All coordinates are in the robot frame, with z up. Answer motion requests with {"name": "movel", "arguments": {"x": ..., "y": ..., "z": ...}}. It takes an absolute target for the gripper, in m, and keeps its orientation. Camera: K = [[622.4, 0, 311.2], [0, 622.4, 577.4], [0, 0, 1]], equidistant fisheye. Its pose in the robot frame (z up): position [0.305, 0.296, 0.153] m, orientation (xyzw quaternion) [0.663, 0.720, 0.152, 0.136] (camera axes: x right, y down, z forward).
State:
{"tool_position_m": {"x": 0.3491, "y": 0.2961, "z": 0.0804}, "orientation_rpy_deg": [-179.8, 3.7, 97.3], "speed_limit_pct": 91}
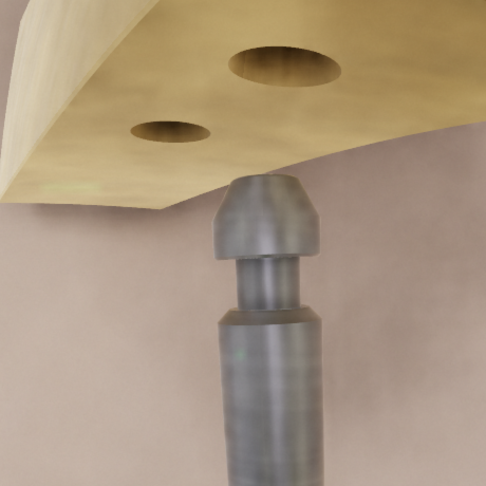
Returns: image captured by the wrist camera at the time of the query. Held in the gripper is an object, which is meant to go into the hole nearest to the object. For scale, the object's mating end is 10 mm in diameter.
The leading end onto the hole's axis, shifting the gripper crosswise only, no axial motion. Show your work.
Now at {"x": 0.3491, "y": 0.2961, "z": 0.0804}
Move by {"x": 0.0000, "y": 0.0006, "z": -0.0029}
x: 0.3491 + 0.0000 = 0.3491
y: 0.2961 + 0.0006 = 0.2967
z: 0.0804 - 0.0029 = 0.0775
So: {"name": "movel", "arguments": {"x": 0.3491, "y": 0.2967, "z": 0.0775}}
